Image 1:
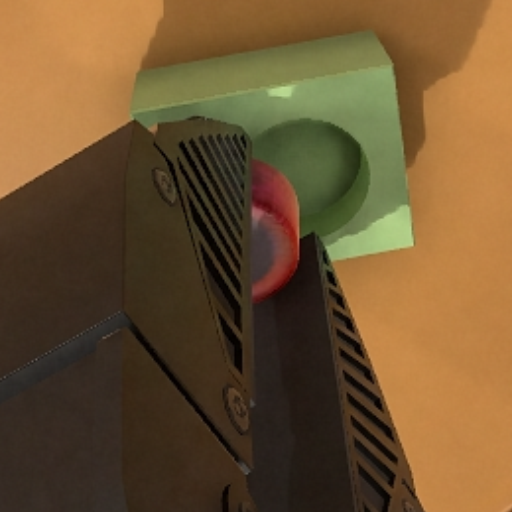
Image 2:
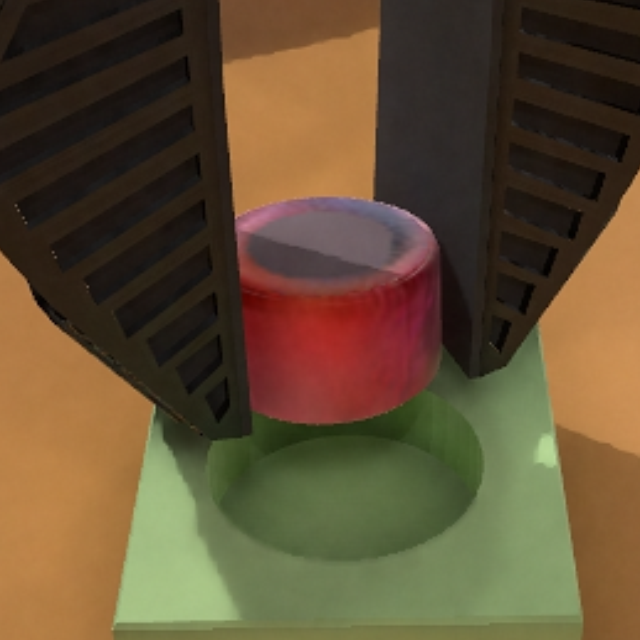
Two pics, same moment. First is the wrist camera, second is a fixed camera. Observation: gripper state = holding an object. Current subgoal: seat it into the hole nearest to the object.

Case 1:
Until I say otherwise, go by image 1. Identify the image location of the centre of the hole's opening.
(302, 181)
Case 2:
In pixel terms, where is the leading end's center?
(238, 206)
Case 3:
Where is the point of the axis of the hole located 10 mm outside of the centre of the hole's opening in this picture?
(308, 208)
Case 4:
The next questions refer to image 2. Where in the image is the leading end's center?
(327, 366)
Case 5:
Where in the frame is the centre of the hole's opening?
(346, 460)
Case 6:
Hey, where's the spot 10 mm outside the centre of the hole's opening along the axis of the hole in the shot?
(344, 385)
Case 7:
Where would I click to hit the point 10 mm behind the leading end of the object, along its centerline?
(323, 286)
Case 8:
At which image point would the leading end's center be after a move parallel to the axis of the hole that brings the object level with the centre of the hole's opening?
(328, 375)
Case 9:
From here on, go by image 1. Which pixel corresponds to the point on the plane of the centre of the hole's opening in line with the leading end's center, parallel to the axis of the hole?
(238, 202)
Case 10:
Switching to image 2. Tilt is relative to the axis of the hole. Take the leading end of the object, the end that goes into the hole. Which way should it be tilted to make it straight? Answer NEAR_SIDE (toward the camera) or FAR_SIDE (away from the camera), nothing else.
FAR_SIDE
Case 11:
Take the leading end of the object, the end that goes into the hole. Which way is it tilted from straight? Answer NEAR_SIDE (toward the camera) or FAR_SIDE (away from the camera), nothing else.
NEAR_SIDE
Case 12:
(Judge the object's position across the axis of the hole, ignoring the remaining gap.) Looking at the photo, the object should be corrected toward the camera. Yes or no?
Yes
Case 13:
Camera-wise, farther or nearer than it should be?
Farther
